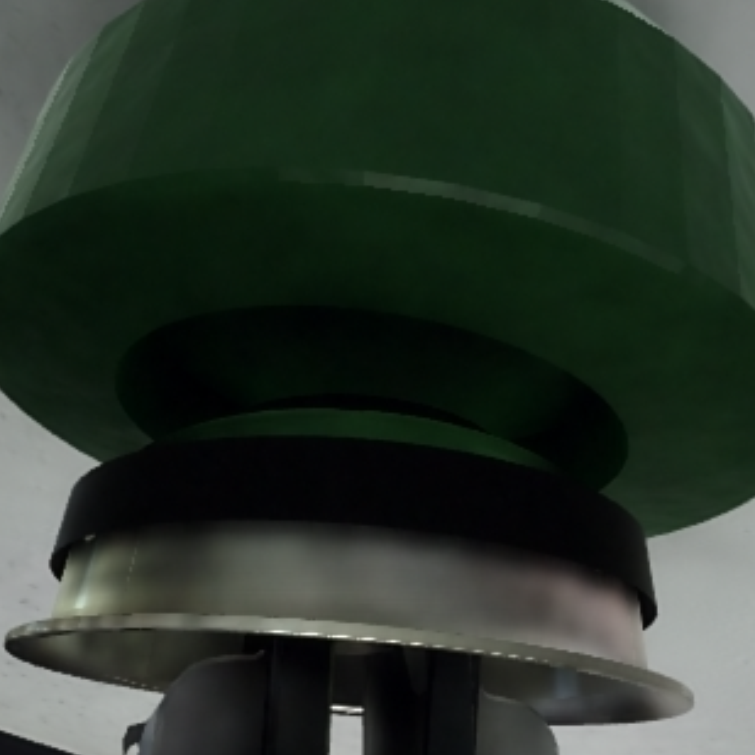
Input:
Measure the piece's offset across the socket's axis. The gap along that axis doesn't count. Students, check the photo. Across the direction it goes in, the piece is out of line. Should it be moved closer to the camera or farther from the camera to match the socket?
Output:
Farther
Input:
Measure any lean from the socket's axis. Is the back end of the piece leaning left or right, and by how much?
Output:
Right, 4°
